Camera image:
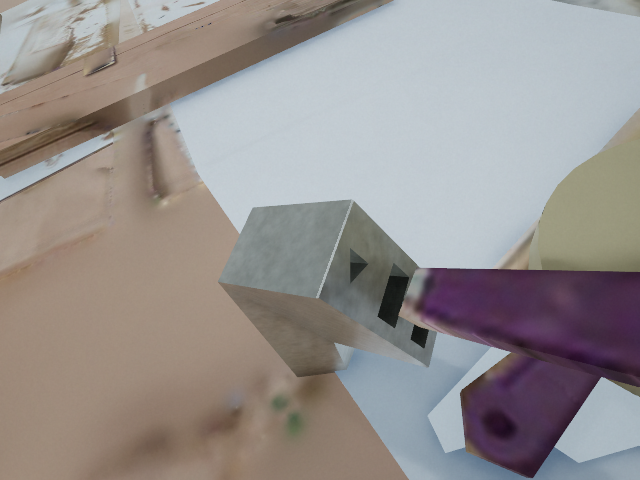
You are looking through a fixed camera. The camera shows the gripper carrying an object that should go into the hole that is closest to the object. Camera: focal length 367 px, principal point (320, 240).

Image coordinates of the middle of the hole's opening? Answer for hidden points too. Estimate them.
(394, 295)
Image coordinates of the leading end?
(416, 297)
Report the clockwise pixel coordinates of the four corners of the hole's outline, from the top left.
(393, 262), (409, 277), (395, 328), (377, 316)
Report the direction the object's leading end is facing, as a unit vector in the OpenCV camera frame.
[-0.56, 0.01, 0.83]
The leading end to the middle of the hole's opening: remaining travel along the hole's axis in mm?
6 mm
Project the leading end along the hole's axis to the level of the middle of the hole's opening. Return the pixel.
(397, 294)
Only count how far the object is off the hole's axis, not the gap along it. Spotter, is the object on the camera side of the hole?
No
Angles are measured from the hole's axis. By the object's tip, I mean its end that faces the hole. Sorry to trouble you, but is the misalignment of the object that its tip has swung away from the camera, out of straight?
Yes
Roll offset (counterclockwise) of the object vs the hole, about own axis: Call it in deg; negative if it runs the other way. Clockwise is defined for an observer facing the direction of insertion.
2
